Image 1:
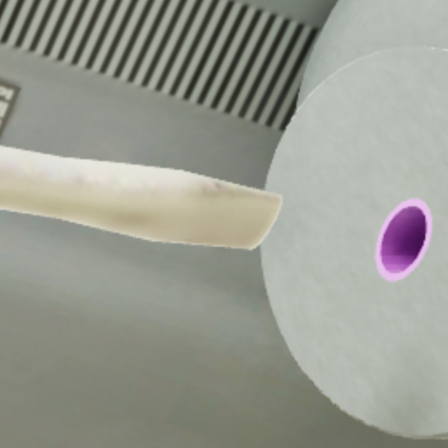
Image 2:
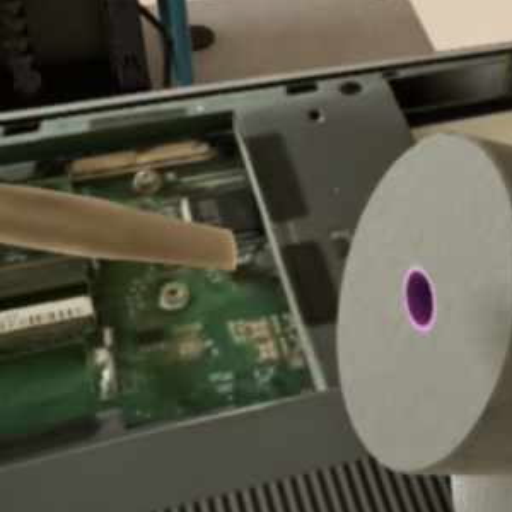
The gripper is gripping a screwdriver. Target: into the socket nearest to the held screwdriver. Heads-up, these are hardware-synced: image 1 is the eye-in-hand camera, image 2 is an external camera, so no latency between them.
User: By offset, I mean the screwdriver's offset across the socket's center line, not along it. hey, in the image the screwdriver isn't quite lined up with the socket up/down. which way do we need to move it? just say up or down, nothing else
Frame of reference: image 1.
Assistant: down
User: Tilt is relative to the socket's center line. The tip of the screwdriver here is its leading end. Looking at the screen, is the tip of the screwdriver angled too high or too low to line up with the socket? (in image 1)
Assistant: Too low
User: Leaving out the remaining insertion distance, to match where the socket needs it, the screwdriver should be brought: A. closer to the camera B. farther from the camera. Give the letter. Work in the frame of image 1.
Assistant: B
